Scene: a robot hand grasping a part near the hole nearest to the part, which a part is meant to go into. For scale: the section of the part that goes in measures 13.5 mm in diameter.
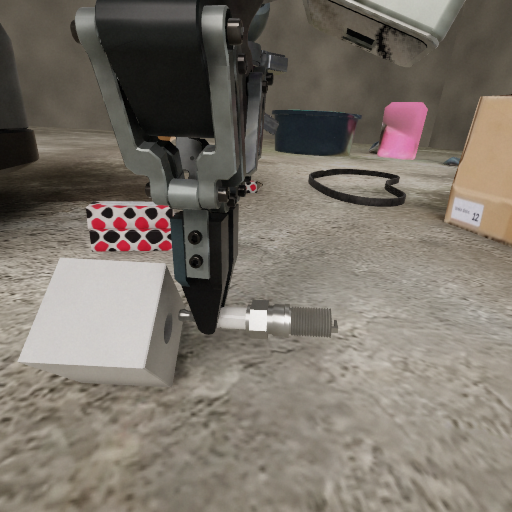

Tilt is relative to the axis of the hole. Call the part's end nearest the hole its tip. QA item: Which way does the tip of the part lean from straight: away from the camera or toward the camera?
The tip leans 9° away from the camera.

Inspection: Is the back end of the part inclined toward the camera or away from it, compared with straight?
The back end is inclined 9° toward the camera.

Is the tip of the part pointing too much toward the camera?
No

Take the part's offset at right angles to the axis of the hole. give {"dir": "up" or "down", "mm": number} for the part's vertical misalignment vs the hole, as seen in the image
{"dir": "up", "mm": 6.4}

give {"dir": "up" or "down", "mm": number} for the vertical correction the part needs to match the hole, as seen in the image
{"dir": "down", "mm": 6.4}

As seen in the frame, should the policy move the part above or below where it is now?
Below

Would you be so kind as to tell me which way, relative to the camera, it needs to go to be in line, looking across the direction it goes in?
Toward the camera
